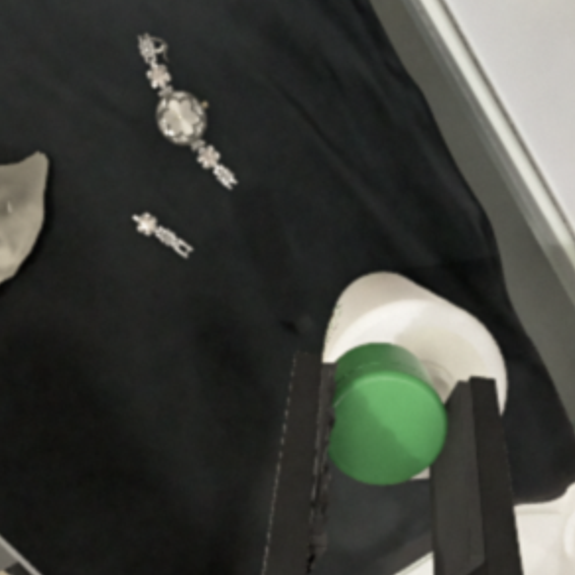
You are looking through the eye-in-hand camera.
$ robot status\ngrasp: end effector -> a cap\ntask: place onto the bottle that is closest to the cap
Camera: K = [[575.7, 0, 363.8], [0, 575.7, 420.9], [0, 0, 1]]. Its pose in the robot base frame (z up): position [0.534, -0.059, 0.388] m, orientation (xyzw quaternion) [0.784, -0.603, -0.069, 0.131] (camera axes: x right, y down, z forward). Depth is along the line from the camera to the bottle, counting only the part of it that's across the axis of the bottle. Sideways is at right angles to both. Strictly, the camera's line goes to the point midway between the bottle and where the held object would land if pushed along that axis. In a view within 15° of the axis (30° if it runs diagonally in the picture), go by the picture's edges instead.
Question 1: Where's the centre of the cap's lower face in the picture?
[376, 394]

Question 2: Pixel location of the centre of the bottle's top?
[422, 407]

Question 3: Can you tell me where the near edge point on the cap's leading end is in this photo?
[354, 346]

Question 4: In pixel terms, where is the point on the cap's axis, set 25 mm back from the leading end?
[385, 432]

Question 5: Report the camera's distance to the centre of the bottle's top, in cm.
18.8 cm

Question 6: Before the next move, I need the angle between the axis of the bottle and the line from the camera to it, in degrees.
18°

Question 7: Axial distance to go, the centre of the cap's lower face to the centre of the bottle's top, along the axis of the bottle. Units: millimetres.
16.8 mm

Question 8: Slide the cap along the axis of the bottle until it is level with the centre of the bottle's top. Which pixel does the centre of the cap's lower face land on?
[372, 381]

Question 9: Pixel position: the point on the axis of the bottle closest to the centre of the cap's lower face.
[431, 422]

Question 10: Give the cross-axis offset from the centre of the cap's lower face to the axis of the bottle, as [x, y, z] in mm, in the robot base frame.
[-4.0, -18.0, 0.0]

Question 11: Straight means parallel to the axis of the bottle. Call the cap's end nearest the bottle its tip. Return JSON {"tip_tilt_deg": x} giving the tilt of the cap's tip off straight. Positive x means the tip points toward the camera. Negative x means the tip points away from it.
{"tip_tilt_deg": 8}

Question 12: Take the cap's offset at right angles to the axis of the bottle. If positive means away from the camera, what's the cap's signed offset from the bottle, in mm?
-14.5 mm

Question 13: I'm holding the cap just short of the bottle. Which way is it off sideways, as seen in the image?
Left.

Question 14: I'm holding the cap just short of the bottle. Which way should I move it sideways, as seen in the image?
Right.

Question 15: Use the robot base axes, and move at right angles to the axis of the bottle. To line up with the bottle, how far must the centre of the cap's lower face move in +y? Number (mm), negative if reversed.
-18.0

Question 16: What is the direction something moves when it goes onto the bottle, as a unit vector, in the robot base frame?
[0.00, 0.00, -1.00]
